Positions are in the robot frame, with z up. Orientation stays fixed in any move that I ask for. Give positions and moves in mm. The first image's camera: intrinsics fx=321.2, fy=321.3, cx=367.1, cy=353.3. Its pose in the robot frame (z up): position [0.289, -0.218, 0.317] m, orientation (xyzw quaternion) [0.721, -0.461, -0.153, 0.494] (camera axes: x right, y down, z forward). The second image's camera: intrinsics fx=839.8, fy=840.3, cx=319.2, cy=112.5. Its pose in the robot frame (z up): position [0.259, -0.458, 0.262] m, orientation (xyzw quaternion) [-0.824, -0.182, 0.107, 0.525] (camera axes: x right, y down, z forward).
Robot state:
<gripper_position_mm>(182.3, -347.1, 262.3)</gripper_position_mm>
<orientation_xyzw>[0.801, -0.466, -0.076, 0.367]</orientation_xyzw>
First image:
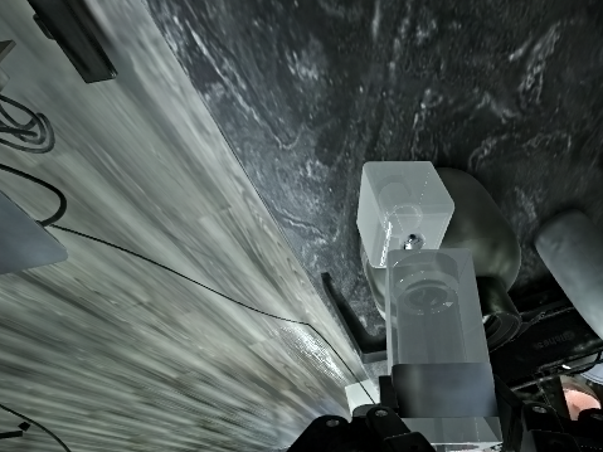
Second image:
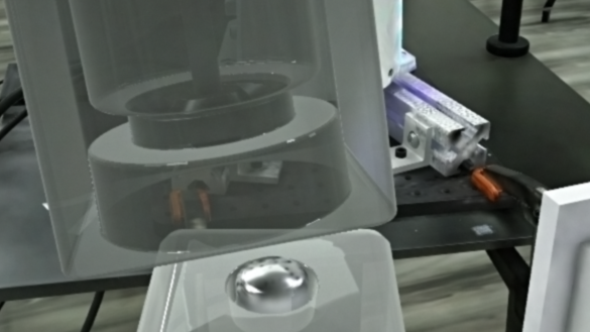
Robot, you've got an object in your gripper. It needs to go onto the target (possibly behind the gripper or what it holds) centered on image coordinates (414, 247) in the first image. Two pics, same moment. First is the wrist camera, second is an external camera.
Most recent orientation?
[0.801, -0.466, -0.076, 0.367]
